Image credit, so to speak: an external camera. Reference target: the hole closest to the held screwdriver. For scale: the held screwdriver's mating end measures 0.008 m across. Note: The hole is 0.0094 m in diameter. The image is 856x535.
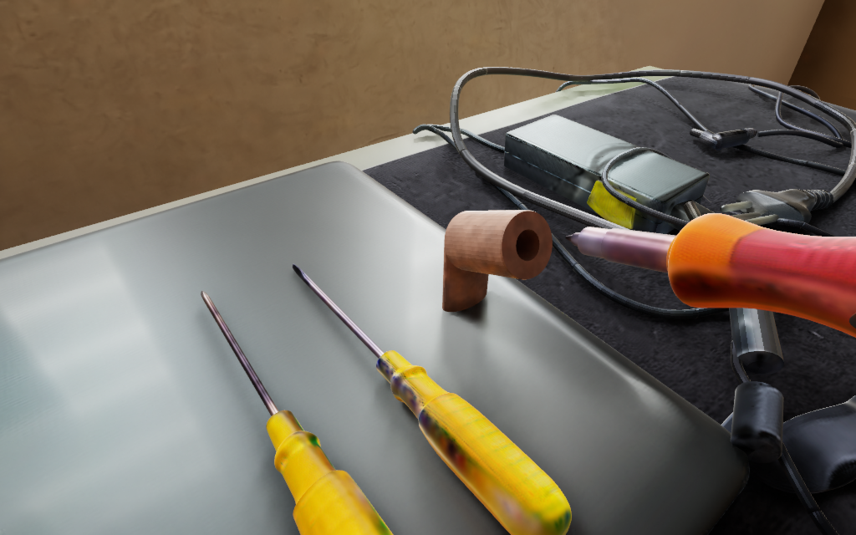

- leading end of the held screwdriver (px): (566, 237)
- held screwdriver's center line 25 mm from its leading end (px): (644, 250)
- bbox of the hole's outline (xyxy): [515, 229, 539, 261]
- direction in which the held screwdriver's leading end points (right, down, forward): [-0.43, -0.17, 0.88]
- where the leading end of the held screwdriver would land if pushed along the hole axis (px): (523, 235)
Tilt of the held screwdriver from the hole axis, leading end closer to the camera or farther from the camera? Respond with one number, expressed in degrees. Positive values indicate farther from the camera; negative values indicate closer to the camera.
5.8
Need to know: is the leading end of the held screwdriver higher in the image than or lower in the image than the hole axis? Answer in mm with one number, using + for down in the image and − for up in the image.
-2.9
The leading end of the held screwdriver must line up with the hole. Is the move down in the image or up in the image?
down
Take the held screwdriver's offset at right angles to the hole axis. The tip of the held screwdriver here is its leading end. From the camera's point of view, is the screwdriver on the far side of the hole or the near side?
The near side
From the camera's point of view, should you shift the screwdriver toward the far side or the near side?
The far side
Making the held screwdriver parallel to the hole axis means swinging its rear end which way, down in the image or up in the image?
up
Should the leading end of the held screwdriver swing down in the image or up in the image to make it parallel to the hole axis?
down
